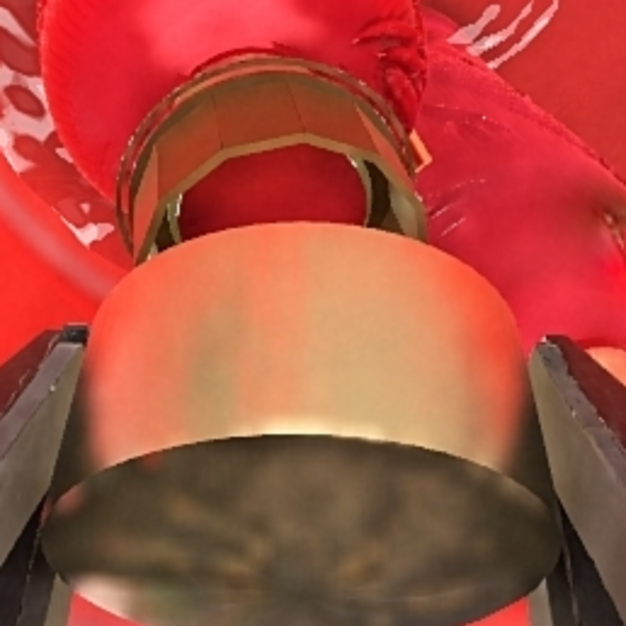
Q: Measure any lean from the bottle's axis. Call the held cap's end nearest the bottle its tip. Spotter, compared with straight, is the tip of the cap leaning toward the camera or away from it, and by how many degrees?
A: Toward the camera, 15°

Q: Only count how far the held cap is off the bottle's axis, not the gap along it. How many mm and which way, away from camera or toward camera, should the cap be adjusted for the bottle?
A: 5.6 mm away from the camera.

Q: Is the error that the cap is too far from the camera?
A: No

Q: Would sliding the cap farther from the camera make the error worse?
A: No

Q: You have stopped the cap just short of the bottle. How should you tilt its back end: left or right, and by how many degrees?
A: Right, 13°
